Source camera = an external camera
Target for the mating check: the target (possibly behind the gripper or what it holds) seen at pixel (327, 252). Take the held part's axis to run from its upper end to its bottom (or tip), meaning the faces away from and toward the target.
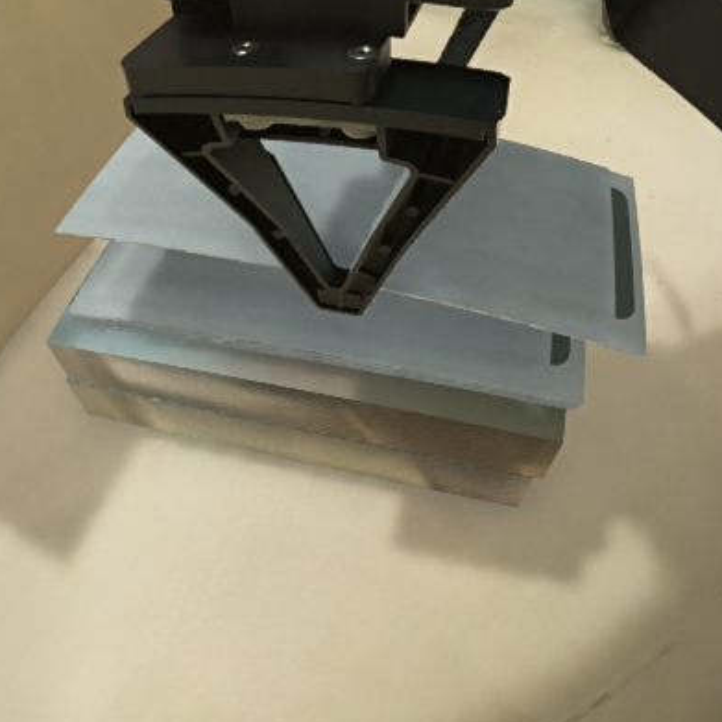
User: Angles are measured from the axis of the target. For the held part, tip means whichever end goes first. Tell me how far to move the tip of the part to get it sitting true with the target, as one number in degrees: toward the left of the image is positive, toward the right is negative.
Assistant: -3°

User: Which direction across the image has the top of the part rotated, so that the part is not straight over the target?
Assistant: Right

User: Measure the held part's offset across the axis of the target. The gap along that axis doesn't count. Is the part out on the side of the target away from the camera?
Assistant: No

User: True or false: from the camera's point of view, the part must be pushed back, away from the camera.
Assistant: True

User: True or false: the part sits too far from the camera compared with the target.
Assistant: False

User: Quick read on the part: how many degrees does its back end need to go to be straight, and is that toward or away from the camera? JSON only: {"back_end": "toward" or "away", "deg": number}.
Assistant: {"back_end": "away", "deg": 2}

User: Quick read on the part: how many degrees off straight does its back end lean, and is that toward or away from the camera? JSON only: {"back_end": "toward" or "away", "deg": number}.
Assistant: {"back_end": "toward", "deg": 2}

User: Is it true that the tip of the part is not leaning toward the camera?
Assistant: Yes

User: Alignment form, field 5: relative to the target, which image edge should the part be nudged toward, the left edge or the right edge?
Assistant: Left edge

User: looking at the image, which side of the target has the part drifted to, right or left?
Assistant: right
